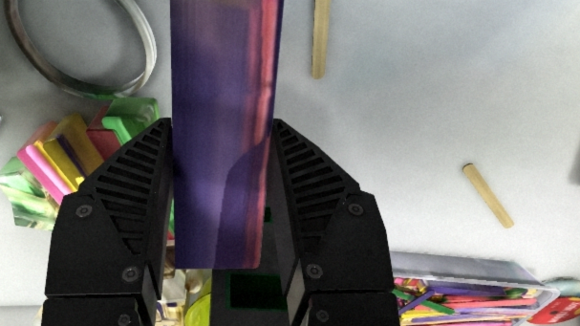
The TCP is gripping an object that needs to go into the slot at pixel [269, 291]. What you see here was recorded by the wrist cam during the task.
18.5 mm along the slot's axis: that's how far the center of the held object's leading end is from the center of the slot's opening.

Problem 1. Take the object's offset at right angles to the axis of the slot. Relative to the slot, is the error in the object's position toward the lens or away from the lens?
Away from the lens
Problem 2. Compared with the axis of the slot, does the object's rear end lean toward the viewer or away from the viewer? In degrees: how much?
Away, 7°
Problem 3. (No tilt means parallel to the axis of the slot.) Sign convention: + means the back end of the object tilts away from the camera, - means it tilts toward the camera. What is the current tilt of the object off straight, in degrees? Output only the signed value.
+7
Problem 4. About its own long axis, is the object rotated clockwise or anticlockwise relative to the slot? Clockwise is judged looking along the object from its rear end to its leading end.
Anticlockwise
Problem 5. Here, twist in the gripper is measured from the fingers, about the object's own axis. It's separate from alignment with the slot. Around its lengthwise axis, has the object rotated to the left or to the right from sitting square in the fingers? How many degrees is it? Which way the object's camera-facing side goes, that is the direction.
Right, 3°
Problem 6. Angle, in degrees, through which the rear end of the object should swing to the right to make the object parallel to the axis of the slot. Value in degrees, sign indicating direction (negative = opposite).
2
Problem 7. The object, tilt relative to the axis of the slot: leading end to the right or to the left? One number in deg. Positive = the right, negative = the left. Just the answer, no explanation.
2
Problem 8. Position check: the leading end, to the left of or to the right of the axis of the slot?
Left
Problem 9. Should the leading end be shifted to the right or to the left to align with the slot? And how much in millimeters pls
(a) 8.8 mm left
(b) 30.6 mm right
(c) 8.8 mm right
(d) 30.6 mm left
b
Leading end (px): [216, 257]
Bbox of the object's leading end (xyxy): [175, 244, 258, 272]
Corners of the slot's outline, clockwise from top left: [230, 273], [305, 277], [312, 310], [230, 307]
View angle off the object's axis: 47°
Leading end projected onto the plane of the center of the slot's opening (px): [214, 279]
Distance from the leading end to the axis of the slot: 30.7 mm
